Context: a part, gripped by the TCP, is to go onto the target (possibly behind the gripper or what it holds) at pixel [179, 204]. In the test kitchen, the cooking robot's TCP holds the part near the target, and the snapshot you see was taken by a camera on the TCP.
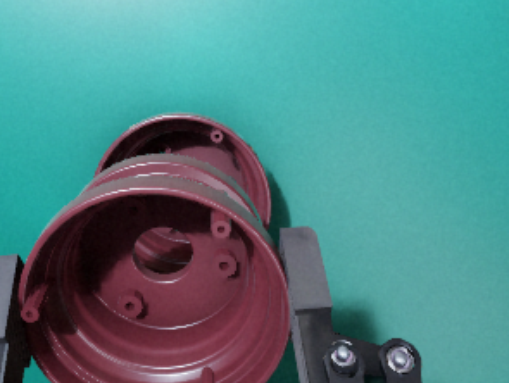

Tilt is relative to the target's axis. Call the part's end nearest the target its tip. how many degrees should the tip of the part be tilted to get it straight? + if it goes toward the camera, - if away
-8°

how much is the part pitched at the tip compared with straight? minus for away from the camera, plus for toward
+8°

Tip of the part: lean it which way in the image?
Right

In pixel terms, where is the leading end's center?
(164, 247)

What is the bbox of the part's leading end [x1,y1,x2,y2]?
[65, 153, 265, 335]

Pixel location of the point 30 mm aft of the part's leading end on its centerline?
(152, 322)

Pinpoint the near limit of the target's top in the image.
(206, 117)

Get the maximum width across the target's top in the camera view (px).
183 px

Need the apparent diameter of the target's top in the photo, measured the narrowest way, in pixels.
177 px

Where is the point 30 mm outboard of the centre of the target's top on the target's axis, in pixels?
(169, 238)

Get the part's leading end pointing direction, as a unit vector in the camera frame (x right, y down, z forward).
[0.04, -0.23, 0.97]

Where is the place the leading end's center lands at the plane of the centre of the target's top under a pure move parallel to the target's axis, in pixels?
(177, 204)
